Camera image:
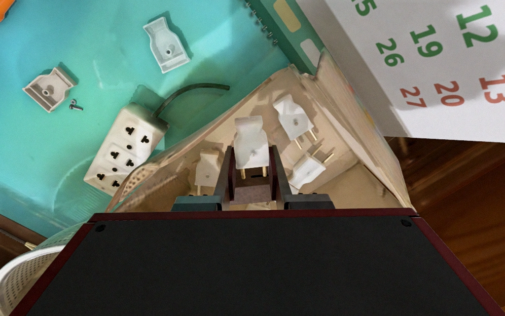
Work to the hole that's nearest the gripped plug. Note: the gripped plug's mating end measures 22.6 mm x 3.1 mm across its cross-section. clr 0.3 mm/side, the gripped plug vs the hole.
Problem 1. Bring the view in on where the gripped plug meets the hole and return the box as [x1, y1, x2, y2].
[190, 80, 310, 200]
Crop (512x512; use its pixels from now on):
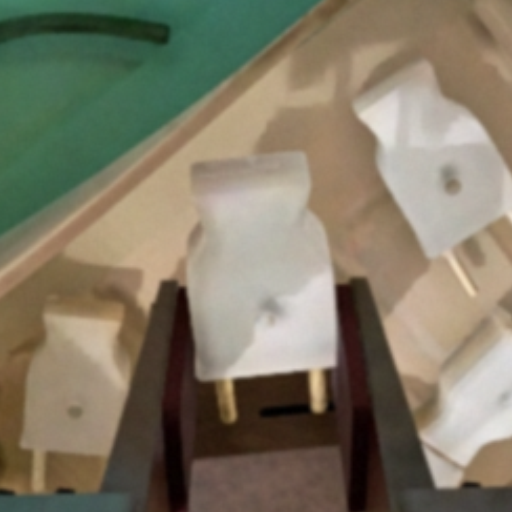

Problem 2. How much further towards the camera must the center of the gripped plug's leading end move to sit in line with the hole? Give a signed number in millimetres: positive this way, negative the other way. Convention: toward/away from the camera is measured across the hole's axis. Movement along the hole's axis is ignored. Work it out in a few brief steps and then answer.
Leading end at (273, 413), hole at (311, 408)
Gap along the axis ≈ 1.7 mm
Pushed straight in, it lands at (274, 420)
Its miss has a component of 9.3 px towards the camera
Scale that way ≈ 2.53 px/mm
Offset = 9.3 / 2.53 = 3.7 mm
Final answer: -3.7

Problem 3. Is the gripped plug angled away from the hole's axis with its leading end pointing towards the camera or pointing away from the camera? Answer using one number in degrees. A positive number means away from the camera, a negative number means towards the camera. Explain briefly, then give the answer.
If it were straight, the gripped plug would be seen about 57° from end-on
It's seen about 44° from end-on
Its back end leans 57 - 44 = 13° towards the camera, so its leading end points away from the camera
Final answer: 13

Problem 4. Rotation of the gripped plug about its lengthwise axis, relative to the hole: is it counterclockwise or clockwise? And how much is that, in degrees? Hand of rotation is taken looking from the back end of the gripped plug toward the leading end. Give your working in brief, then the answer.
Across its leading end, its midline runs from (221, 419) to (326, 408)
Matched to the hole, that would run from (221, 419) to (326, 408)
So it's rolled about 0°
Final answer: 0 deg

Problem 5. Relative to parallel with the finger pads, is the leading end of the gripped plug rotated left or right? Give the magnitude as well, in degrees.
Right, 4 deg

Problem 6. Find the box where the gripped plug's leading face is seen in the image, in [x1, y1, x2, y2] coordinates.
[221, 402, 327, 424]

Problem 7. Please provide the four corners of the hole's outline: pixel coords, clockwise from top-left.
(257, 408), (363, 398), (365, 407), (258, 417)

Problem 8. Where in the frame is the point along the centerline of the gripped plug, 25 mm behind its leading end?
(263, 325)

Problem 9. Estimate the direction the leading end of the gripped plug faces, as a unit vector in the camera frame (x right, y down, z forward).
[0.08, 0.74, 0.66]

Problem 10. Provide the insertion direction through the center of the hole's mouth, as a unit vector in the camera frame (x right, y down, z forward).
[0.08, 0.88, 0.47]

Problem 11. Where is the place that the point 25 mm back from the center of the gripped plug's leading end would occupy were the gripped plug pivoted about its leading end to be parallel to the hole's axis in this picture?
(263, 308)
